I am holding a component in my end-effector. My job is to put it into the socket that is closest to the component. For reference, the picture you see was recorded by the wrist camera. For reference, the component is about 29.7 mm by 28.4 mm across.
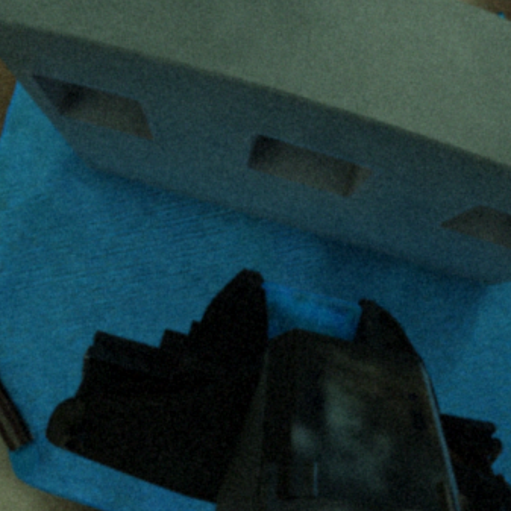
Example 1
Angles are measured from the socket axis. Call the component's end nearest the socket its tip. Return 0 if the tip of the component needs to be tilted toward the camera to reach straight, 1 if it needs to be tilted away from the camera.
1

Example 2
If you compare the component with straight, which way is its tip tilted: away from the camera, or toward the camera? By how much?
Toward the camera, 6 degrees

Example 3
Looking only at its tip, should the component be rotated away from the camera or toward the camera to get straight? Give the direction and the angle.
Away from the camera, 6°

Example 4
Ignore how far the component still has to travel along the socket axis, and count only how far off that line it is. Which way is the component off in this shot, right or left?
It's off to the right.

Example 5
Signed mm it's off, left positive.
-9.2 mm

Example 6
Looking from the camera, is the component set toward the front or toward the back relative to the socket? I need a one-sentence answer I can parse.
It is set toward the back.
